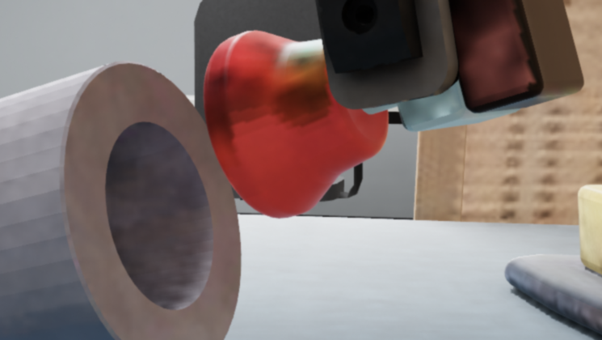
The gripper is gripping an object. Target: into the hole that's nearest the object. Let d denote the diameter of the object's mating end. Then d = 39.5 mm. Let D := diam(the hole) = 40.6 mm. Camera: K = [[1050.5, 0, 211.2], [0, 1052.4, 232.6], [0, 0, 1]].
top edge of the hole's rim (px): (140, 121)
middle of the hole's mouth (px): (163, 215)

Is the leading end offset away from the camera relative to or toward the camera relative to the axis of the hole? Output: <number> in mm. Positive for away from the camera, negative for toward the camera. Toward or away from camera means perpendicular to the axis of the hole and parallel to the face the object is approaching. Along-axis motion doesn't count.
11

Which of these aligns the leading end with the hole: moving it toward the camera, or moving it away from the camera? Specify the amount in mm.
toward, 11 mm
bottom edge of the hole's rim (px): (185, 307)
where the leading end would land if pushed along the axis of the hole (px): (173, 150)

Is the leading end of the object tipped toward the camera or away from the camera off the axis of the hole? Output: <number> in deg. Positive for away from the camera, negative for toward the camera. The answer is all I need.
4

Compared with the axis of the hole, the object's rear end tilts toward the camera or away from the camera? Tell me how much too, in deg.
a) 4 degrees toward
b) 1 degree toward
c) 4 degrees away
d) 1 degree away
a
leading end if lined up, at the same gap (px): (247, 196)
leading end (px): (255, 129)
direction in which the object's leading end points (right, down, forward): [-0.80, 0.21, 0.56]
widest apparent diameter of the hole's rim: 191 px
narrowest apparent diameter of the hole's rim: 102 px

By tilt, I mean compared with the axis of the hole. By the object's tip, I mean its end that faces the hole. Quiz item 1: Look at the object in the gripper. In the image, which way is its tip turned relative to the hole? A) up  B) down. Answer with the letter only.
B

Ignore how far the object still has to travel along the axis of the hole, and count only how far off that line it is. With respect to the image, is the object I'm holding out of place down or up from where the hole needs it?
up
